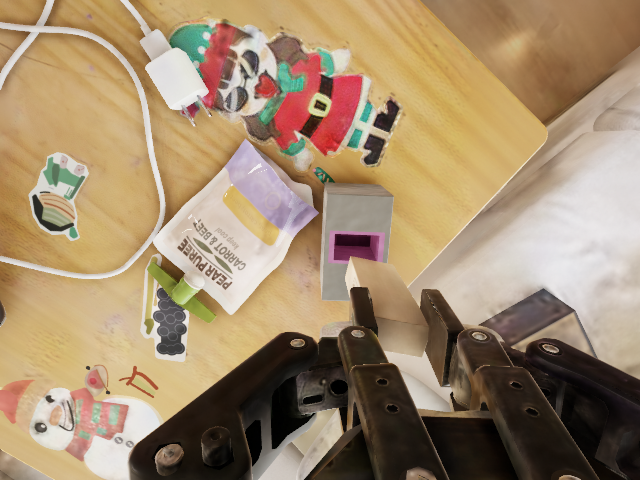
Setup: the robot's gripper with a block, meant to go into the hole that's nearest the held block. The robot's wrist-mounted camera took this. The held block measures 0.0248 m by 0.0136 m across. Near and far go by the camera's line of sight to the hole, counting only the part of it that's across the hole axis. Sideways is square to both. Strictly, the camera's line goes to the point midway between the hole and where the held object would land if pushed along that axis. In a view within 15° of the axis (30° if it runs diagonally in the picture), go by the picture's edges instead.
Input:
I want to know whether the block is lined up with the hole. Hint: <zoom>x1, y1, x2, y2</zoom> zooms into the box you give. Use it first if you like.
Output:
<zoom>290, 210, 450, 370</zoom>
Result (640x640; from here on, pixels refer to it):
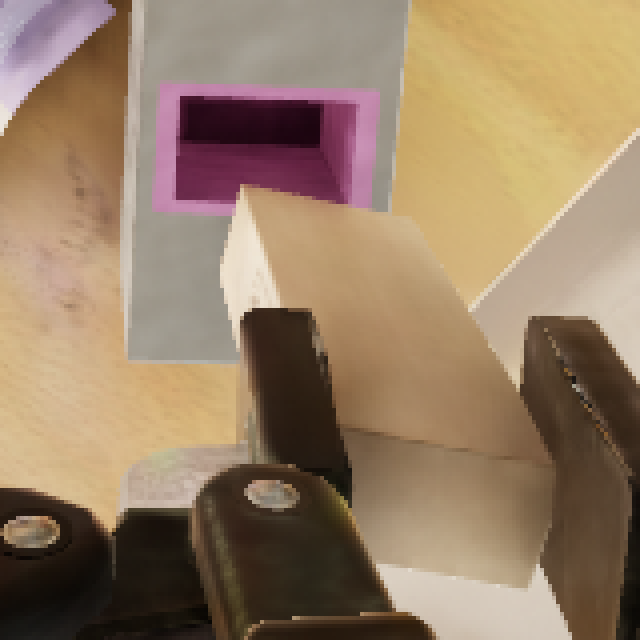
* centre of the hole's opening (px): [265, 151]
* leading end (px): [316, 246]
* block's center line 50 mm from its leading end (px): [380, 399]
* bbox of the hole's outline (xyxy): [173, 95, 358, 207]
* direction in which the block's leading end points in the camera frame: [-0.02, -0.26, 0.96]
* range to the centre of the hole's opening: 26.6 cm
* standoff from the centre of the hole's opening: 40.3 mm
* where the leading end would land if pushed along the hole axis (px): [282, 162]
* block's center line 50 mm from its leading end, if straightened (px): [379, 401]
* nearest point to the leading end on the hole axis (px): [296, 234]
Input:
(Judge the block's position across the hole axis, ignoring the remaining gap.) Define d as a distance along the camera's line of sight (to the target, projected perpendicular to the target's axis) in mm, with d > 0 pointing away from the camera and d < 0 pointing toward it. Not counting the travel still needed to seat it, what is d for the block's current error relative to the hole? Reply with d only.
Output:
2.7
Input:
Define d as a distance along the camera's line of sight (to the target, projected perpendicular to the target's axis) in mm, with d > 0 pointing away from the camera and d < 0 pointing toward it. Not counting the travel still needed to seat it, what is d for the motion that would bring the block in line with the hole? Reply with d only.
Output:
-2.7
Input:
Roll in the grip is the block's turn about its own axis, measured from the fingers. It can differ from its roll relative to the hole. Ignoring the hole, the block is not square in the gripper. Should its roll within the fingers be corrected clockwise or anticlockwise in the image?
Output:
Anticlockwise
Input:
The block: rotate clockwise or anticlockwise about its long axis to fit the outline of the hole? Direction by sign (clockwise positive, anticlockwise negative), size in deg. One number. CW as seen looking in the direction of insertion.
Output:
-10
